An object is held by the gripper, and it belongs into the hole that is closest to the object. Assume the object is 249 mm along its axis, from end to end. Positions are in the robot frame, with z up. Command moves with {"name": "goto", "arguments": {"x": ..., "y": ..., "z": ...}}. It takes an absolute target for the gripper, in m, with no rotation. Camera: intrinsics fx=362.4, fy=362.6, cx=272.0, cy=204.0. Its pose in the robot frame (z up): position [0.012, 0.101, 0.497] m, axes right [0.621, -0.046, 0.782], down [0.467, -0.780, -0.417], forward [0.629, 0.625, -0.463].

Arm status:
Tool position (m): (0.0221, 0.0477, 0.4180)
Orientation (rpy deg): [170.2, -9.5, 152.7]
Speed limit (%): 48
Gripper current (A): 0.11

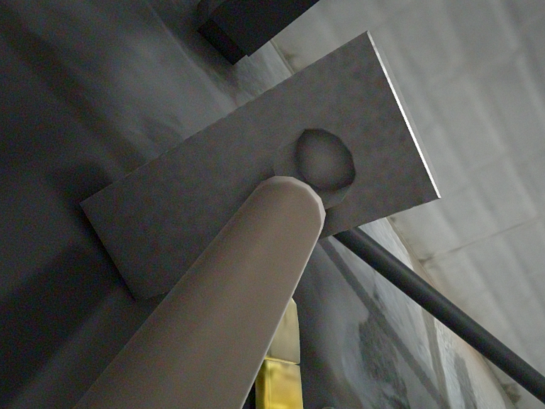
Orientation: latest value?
[170.2, -9.5, 152.7]
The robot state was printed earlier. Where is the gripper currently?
(0.0221, 0.0477, 0.4180)
